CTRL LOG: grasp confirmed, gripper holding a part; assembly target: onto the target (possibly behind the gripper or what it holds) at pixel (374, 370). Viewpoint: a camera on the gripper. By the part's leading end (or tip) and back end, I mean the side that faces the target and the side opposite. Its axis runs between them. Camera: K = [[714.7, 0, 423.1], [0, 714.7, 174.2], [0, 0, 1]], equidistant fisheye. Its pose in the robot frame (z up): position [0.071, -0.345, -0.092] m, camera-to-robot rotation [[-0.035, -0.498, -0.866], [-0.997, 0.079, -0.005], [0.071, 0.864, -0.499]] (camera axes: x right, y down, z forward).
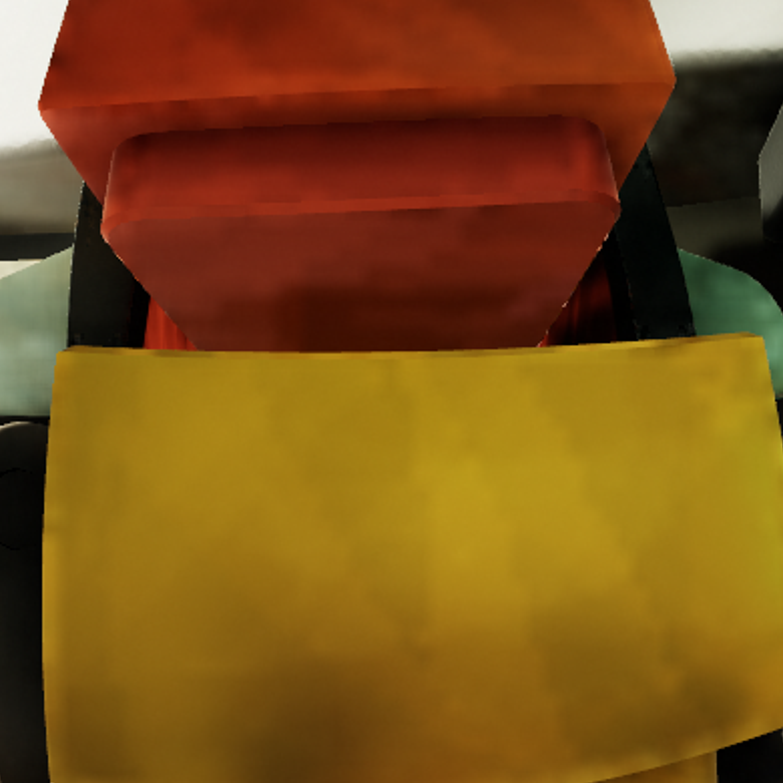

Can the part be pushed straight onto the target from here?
Not yet. Roll the part 5.4° counterclockwise, as seen from its back end. Shift the part 2.0 mm toward the camera. Then slide it straight on.
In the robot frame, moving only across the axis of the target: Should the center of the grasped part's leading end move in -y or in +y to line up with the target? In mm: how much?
-y, 0.1 mm
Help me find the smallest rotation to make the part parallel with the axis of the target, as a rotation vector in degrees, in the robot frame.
[1, 1, 0]
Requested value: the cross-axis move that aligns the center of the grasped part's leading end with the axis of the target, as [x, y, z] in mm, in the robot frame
[2.0, -0.1, 0.0]
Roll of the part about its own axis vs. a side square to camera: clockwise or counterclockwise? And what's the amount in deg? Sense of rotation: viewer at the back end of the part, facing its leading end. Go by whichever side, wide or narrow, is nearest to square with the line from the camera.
clockwise, 4.5°
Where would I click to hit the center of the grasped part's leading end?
x=378, y=448
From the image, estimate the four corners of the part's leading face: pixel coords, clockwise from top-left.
x=52, y=341, x=766, y=327, x=485, y=474, x=232, y=480
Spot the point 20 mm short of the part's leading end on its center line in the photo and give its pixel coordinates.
x=391, y=684
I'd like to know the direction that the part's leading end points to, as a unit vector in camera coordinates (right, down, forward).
[-0.06, -0.87, 0.48]
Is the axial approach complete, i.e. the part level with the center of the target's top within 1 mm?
no
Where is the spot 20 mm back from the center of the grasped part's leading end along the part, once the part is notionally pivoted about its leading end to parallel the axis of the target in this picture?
x=394, y=685
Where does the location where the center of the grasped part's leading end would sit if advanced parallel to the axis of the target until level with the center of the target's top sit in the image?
x=374, y=376
